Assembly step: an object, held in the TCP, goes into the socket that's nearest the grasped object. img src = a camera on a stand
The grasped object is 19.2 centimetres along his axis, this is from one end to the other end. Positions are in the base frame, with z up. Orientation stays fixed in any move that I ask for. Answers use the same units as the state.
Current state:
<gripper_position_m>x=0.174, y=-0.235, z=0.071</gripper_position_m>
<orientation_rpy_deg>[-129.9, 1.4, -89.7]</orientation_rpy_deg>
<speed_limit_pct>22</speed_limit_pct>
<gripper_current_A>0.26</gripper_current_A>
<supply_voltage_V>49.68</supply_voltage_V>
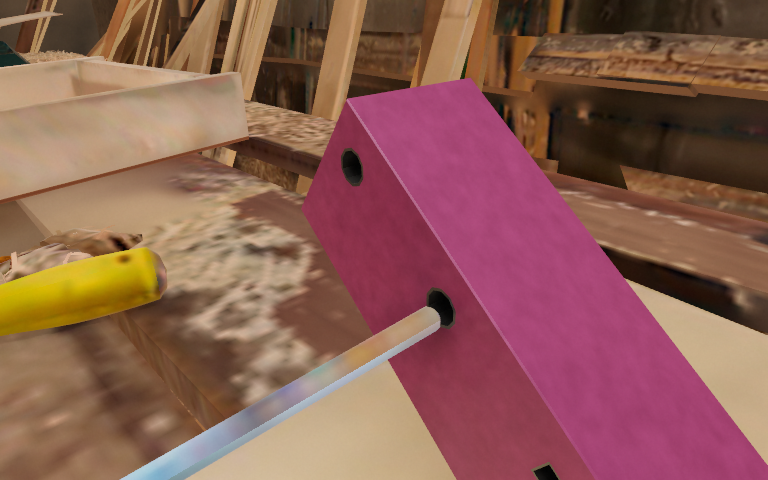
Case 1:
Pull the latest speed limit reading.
22%
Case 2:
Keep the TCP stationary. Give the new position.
x=0.174, y=-0.235, z=0.071
